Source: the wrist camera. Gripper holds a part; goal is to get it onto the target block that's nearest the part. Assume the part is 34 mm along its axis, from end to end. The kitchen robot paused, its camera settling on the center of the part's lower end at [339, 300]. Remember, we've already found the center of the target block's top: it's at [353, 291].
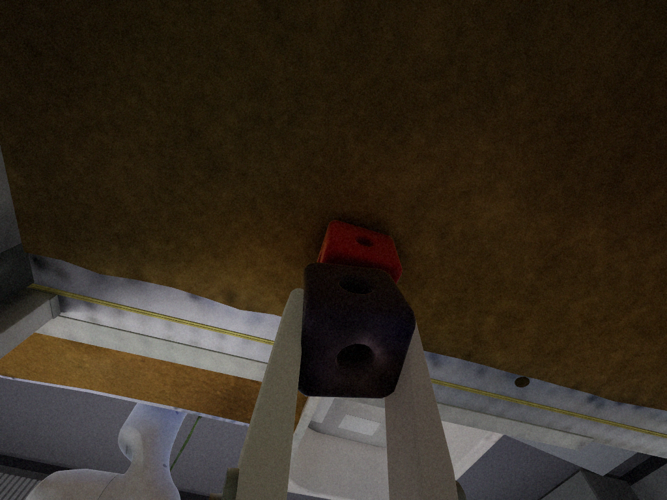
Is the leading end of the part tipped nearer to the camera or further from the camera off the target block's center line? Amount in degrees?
further, 6°

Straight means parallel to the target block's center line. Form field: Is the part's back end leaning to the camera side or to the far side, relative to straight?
The back end leans 6° to the camera side.
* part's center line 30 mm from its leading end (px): [352, 350]
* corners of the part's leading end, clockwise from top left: [304, 259], [387, 268], [369, 336], [293, 331]

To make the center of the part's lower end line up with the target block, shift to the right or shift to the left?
right

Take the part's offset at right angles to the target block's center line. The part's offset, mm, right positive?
-5.5 mm

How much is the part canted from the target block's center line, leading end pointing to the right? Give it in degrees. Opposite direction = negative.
-10

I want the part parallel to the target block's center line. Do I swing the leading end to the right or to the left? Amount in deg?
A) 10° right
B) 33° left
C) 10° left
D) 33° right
A

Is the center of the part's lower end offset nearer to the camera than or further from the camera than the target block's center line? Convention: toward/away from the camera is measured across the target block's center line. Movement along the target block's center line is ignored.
further

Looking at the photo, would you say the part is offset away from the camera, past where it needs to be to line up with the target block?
Yes
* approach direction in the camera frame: [0.05, -0.47, 0.88]

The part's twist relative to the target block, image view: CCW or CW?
CCW
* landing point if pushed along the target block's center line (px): [340, 293]

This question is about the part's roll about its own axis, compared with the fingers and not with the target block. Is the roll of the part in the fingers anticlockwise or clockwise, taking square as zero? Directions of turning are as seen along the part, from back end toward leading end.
anticlockwise

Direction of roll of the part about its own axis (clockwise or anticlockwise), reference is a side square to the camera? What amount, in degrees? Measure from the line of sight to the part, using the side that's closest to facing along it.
clockwise, 23°
